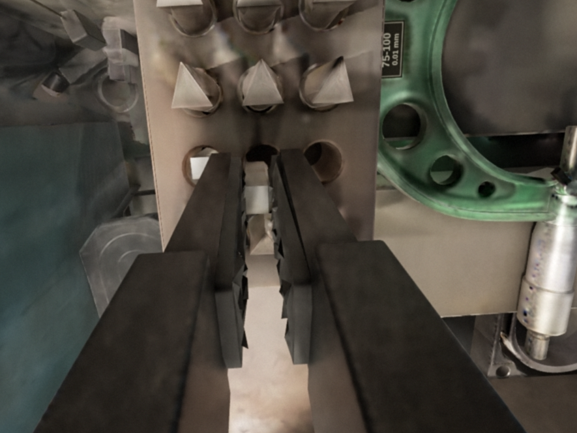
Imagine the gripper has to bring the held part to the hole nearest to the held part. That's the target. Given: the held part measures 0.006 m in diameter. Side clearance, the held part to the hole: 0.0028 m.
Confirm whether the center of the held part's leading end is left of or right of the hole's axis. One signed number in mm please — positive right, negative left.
-1.9

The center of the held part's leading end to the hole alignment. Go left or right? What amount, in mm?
1.9 mm right

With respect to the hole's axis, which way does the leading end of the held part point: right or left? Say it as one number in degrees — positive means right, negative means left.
0

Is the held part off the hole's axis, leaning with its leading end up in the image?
yes

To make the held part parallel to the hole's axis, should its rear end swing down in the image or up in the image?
up

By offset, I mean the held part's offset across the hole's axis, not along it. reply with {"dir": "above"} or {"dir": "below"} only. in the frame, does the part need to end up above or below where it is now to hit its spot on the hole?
{"dir": "above"}

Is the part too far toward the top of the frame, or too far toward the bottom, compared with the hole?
Too far toward the bottom

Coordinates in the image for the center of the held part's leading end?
(256, 171)

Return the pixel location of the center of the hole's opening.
(263, 165)

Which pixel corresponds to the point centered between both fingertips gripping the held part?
(257, 185)

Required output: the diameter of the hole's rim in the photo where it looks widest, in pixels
42

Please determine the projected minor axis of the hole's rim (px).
41

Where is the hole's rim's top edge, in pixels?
(263, 144)

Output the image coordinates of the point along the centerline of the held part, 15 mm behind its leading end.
(257, 185)

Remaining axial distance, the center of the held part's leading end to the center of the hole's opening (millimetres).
Can't tell exactly from nearly end-on: roughly 0 to 10 mm. A side view would settle it.

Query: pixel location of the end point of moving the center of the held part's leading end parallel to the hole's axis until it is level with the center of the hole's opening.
(256, 171)

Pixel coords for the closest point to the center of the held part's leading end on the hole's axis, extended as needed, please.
(263, 165)
